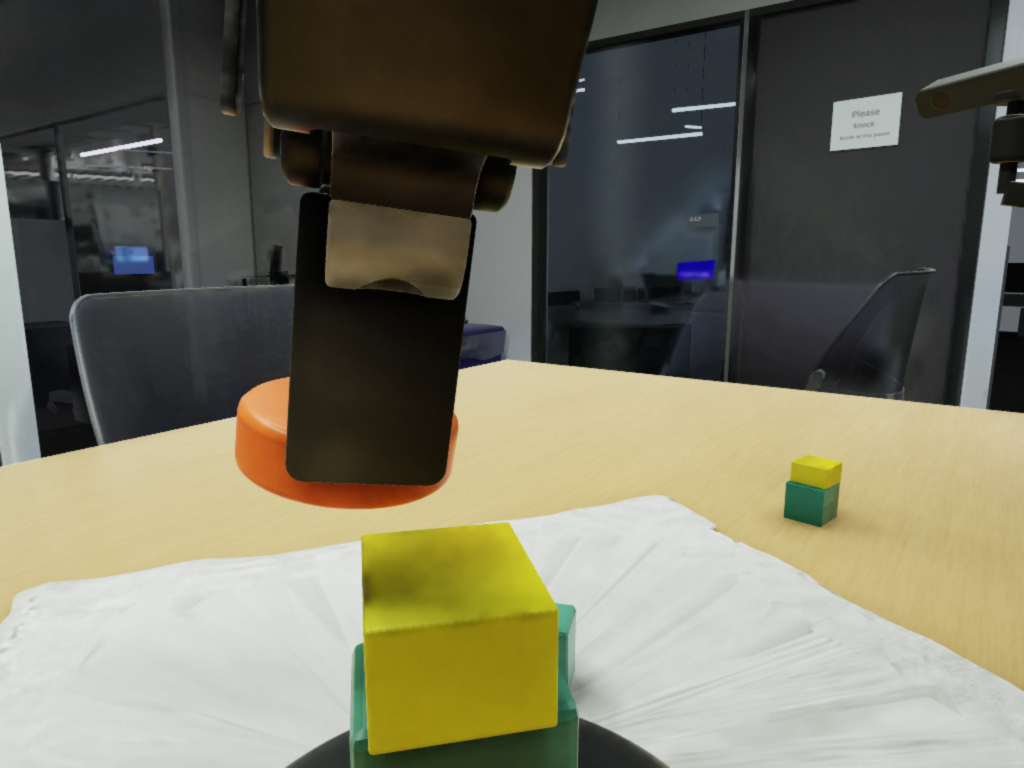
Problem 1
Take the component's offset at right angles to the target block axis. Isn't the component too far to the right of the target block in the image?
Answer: No
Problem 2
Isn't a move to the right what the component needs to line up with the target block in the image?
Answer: Yes
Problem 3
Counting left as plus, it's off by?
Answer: 16.6 mm
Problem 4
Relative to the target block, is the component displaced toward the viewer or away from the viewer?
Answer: Away from the viewer
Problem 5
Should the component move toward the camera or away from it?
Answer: toward
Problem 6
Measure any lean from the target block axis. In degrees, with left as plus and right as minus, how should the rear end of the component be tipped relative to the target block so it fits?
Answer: +8°
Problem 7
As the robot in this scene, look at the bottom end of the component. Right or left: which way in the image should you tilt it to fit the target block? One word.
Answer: right
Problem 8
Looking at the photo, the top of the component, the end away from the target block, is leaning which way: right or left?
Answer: right
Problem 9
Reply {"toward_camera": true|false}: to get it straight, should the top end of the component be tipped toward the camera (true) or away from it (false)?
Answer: {"toward_camera": false}
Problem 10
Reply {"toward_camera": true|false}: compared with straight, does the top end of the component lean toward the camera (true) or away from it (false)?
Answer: {"toward_camera": true}
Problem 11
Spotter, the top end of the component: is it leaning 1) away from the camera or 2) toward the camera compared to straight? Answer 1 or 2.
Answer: 2
